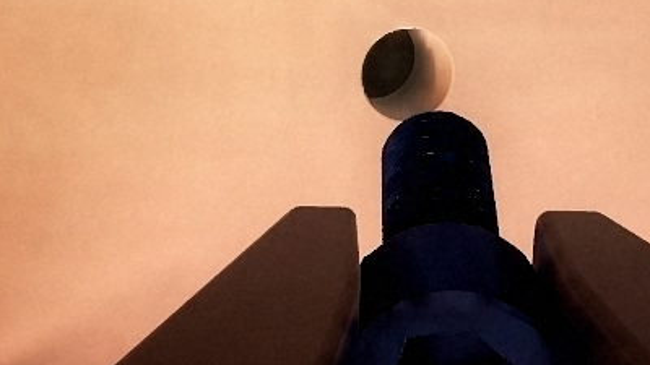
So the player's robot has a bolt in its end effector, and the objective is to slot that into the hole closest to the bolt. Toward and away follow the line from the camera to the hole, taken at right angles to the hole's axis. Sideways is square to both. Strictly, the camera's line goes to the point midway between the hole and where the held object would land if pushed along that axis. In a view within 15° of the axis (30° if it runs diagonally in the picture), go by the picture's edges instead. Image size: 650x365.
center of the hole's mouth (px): (407, 74)
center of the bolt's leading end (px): (434, 154)
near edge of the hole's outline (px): (369, 51)
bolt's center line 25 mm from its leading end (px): (448, 347)
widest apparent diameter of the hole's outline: 92 px
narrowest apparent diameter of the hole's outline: 87 px
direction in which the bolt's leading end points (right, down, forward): [0.03, -0.38, 0.92]
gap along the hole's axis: 3.66 cm
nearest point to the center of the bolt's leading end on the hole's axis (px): (529, 141)
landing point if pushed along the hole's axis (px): (332, 84)

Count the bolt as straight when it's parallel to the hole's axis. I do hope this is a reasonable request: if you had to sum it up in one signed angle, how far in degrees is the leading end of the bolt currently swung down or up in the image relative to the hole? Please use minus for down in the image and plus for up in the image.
+22°

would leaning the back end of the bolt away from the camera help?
yes

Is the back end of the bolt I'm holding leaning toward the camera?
Yes.

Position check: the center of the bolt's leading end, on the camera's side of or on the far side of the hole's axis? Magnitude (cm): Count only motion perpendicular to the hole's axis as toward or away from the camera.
camera's side, 0.59 cm

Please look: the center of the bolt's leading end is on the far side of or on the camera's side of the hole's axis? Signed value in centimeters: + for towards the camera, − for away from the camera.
0.59
